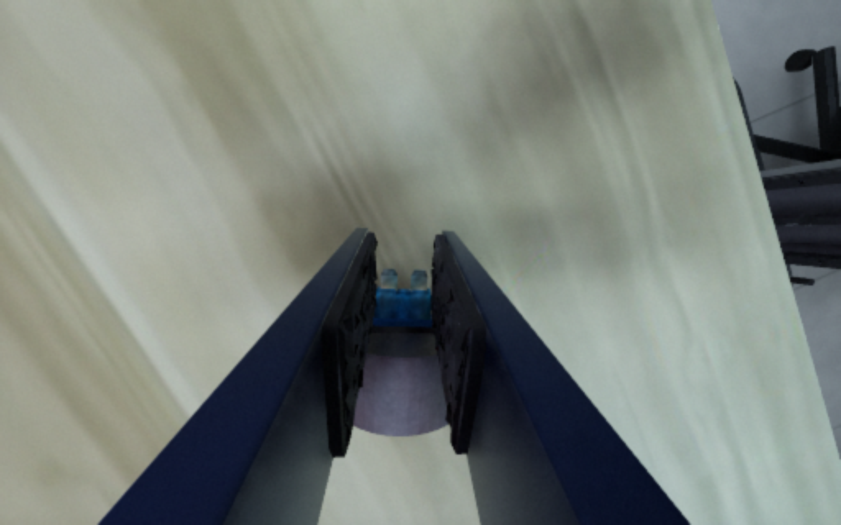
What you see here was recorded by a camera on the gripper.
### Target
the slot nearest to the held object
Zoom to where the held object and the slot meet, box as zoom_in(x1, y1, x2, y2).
zoom_in(320, 200, 490, 370)
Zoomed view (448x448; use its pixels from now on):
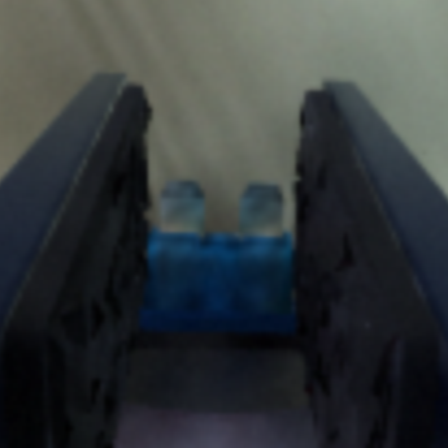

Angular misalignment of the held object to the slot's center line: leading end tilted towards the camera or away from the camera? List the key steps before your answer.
If it were straight, the held object would be seen about 71° from end-on
It's seen about 57° from end-on
Its tail end leans 71 - 57 = 14° towards the camera, so its leading end points away from the camera
Answer: away

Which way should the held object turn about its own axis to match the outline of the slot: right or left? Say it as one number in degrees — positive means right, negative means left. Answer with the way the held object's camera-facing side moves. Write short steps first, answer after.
Across its leading end, its midline runs from (142, 318) to (294, 322)
Matched to the slot, that would run from (141, 319) to (294, 321)
So it's rolled about 2° left
Answer: 2
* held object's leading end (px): (218, 320)
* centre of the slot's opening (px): (220, 333)
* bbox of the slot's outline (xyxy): [114, 317, 324, 351]
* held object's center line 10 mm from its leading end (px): (220, 249)
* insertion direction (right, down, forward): [-0.04, 0.99, 0.12]
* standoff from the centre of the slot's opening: 1.7 mm
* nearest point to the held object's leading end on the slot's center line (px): (220, 320)
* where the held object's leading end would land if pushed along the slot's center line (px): (218, 333)
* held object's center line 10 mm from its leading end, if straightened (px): (221, 242)
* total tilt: 14 degrees
